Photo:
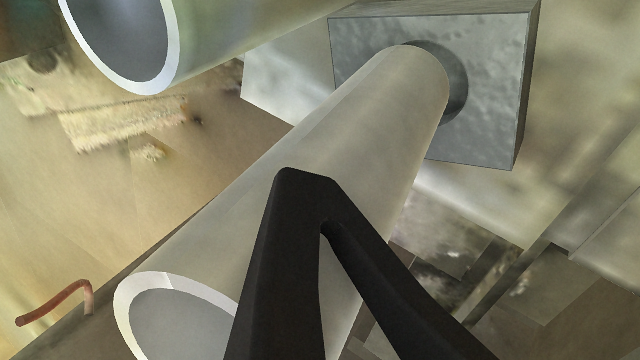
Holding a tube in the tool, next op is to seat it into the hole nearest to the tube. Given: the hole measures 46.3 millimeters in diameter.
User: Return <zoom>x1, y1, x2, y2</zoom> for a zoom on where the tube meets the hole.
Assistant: <zoom>250, 0, 510, 260</zoom>
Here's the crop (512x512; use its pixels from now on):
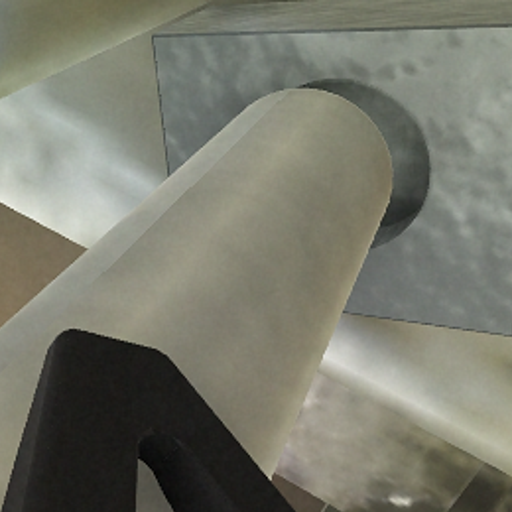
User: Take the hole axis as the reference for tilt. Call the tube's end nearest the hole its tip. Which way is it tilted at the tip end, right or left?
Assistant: left
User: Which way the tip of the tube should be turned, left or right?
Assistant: It should be turned to the right.
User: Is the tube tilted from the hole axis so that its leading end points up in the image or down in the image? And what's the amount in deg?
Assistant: 3.5° down
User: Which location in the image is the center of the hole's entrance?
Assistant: (337, 169)
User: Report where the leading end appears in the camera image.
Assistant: (301, 178)
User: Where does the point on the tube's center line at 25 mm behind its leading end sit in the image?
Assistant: (276, 212)
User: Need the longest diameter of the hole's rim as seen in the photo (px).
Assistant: 180
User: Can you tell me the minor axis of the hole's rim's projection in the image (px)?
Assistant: 169
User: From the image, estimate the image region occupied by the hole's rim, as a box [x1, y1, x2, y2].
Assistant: [254, 78, 430, 252]
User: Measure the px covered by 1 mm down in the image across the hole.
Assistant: 3.7
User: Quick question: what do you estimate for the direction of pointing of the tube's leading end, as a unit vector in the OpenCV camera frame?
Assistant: [0.39, -0.49, 0.78]
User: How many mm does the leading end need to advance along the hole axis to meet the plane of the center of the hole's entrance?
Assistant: 7 mm
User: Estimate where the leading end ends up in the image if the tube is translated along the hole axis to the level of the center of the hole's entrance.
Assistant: (310, 169)
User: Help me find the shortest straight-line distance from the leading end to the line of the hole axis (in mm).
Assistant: 7
